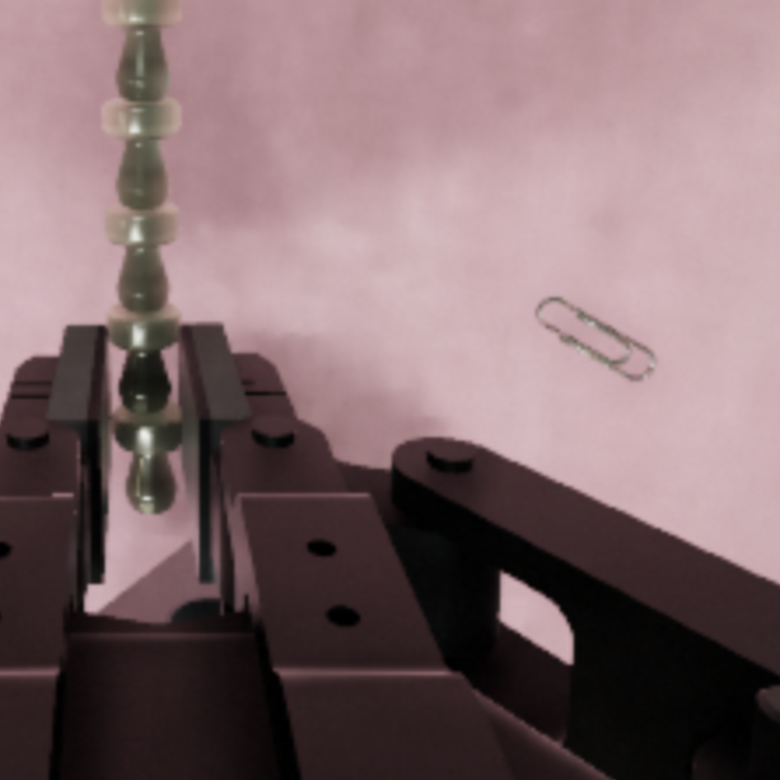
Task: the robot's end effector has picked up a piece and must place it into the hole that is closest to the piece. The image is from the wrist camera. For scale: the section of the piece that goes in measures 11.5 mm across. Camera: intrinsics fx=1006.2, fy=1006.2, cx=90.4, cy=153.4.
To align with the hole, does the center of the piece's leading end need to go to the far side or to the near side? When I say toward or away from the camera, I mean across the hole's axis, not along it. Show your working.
Leading end at (151, 506), hole at (211, 623)
Gap along the axis ≈ 21.7 mm
Pushed straight in, it lands at (155, 630)
Its miss has a component of 7.7 px to the near side
Scale that way ≈ 3.84 px/mm
Offset = 7.7 / 3.84 = 2.0 mm
Answer: far side
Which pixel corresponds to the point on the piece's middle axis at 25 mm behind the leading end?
(148, 356)
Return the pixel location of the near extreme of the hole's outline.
(213, 650)
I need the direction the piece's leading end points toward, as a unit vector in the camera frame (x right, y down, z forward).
[0.03, 0.99, 0.16]
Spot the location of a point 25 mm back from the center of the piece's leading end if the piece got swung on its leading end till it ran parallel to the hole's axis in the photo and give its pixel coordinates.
(146, 356)
